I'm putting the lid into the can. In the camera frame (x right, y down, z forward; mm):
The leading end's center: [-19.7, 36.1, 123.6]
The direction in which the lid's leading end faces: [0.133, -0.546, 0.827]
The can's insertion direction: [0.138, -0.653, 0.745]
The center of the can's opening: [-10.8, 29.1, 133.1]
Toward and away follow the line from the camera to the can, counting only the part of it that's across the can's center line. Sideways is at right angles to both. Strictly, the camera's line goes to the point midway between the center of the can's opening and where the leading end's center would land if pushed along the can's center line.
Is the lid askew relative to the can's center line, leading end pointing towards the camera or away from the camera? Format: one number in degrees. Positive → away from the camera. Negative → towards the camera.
+8

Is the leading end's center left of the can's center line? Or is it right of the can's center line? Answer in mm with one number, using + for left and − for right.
+7.2

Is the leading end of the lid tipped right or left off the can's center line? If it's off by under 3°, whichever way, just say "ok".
ok
